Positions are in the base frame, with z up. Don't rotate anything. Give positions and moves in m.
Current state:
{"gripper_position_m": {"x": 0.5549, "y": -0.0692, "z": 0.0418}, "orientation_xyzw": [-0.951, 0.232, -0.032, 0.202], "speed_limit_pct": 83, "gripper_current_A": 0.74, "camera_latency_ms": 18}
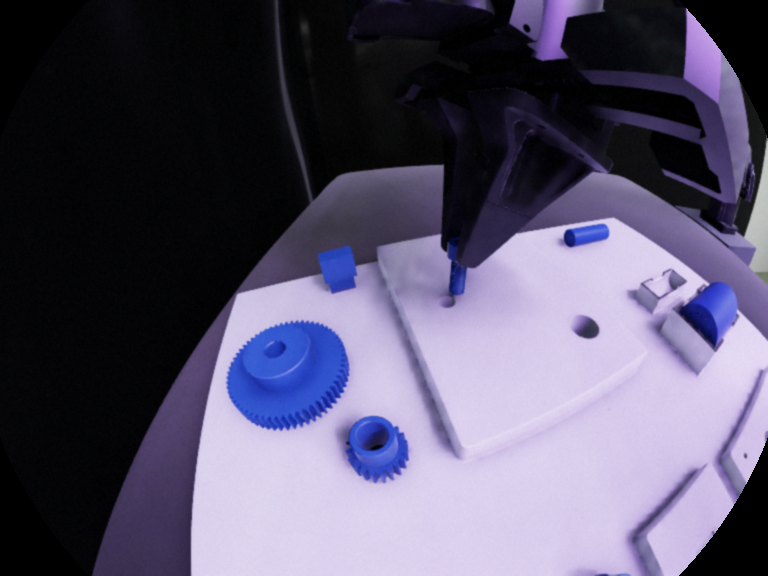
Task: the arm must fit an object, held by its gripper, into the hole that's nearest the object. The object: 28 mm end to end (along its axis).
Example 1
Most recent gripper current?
0.74 A

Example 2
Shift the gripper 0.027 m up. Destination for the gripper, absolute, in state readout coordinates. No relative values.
{"x": 0.5549, "y": -0.0692, "z": 0.0688}
